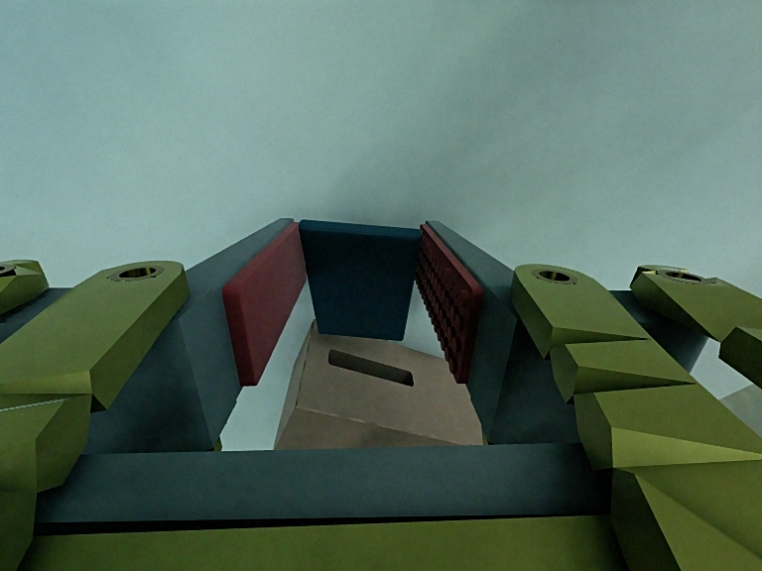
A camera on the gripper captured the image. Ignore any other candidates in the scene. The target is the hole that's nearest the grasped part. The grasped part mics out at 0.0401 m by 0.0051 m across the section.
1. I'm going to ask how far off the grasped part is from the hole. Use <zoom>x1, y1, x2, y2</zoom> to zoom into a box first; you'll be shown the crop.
<zoom>240, 150, 530, 440</zoom>
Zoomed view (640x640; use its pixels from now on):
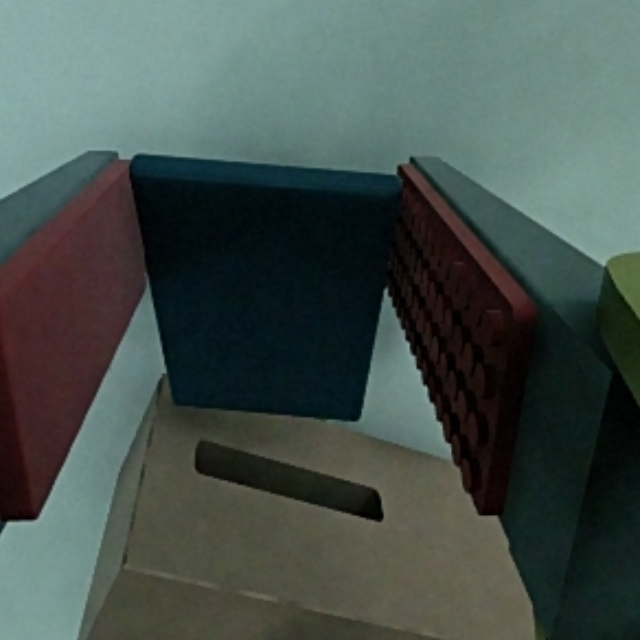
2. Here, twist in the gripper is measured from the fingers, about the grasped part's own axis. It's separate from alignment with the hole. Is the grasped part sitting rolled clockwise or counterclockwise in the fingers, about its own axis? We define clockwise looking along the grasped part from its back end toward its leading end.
Clockwise
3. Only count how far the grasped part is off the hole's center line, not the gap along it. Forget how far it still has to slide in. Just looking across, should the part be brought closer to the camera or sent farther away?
closer
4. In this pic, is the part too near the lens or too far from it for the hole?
Too far
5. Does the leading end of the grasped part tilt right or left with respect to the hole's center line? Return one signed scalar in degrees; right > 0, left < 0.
14
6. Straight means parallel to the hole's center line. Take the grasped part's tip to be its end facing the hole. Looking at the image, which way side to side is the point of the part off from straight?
Right
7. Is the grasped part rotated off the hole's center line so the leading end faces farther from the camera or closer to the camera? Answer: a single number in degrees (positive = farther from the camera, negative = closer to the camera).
23
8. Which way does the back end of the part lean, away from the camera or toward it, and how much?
Toward the camera, 23 degrees.
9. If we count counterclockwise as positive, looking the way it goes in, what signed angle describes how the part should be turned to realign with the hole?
4°
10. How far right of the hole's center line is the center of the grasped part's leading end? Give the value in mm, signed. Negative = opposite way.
-13.0
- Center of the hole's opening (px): [292, 481]
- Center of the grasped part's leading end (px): [267, 406]
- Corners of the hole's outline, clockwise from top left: [197, 438], [379, 489], [385, 523], [192, 472]
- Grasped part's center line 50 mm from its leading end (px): [265, 232]
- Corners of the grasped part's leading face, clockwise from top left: [176, 388], [361, 404], [360, 425], [171, 407]
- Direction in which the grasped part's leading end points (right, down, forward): [-0.04, 0.67, 0.74]
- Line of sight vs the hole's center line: 47 deg
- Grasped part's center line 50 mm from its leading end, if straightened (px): [376, 211]
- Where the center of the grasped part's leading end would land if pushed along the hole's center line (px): [244, 446]
